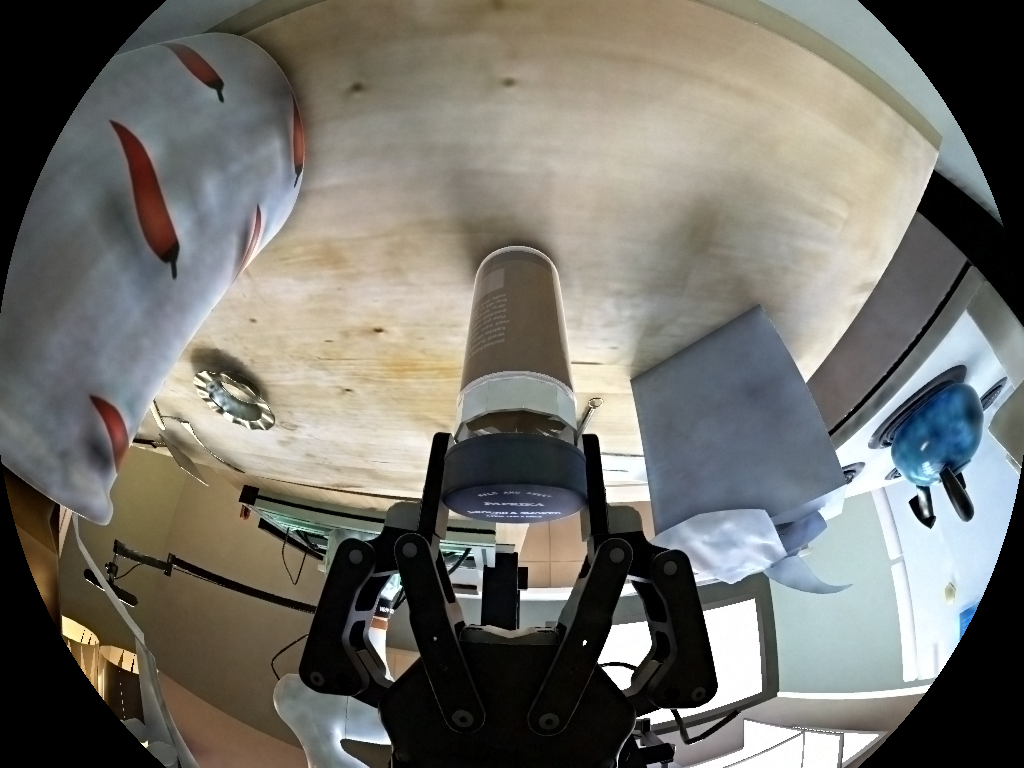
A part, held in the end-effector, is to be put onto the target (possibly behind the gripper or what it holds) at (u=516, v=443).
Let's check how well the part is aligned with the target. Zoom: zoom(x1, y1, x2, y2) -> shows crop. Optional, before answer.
zoom(400, 330, 650, 580)
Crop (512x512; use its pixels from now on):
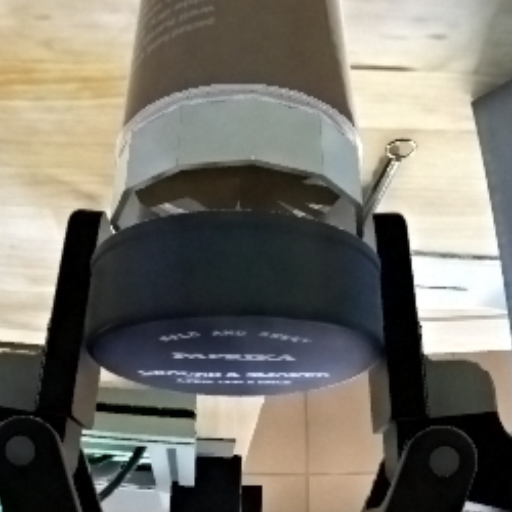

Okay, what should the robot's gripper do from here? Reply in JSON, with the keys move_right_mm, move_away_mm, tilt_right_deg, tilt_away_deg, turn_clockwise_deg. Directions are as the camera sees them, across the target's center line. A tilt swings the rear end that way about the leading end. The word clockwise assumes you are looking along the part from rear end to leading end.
{"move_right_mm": 0.2, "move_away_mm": -4.7, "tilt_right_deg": 0, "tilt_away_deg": -2, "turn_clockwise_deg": 0}

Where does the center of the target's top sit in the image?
[237, 231]

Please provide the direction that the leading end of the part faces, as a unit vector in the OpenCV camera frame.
[0.02, -0.81, 0.59]

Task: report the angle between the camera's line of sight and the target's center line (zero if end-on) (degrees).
61

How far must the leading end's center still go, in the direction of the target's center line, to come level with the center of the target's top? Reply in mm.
6.8 mm

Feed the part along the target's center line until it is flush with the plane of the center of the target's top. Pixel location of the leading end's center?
[236, 244]

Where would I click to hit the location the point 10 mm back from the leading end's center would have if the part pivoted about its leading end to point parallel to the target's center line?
[234, 329]
